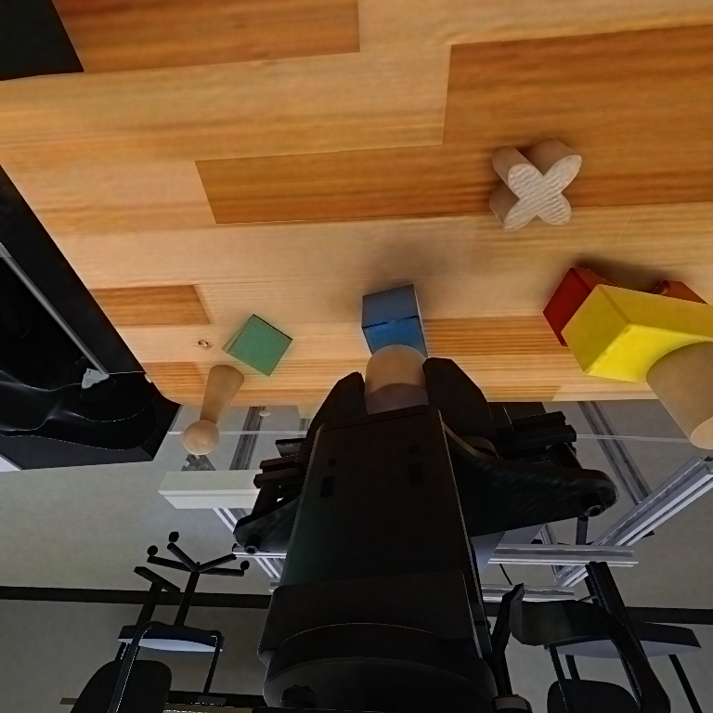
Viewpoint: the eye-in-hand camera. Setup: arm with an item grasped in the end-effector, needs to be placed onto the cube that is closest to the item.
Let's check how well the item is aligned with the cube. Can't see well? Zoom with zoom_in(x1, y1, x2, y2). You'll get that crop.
zoom_in(320, 240, 540, 460)
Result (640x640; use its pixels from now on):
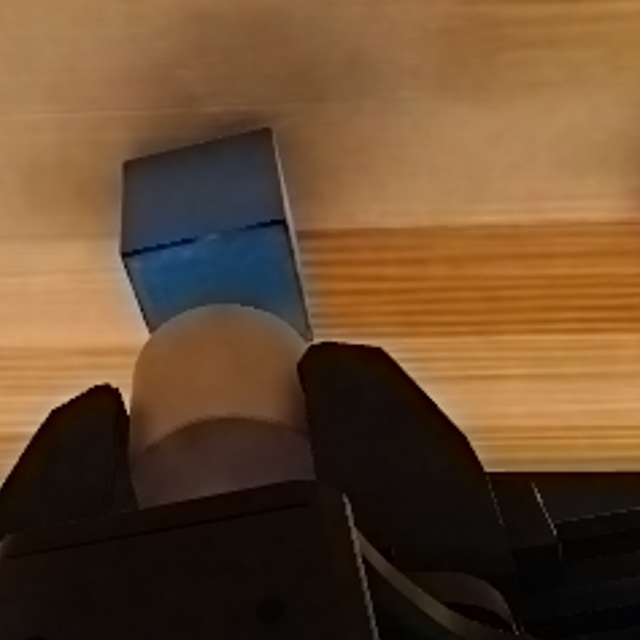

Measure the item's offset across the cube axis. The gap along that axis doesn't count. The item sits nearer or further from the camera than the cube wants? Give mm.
Nearer, 4 mm.

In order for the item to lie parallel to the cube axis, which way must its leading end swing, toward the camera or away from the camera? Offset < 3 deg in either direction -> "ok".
toward
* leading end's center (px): (224, 383)
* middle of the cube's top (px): (220, 301)
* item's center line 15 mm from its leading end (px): (227, 438)
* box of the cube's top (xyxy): [116, 216, 316, 374]
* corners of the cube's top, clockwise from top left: (116, 253), (287, 216), (316, 345), (162, 374)
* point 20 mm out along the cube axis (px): (225, 383)
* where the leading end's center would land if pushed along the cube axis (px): (218, 286)
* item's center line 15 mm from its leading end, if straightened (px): (228, 457)
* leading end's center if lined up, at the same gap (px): (226, 399)
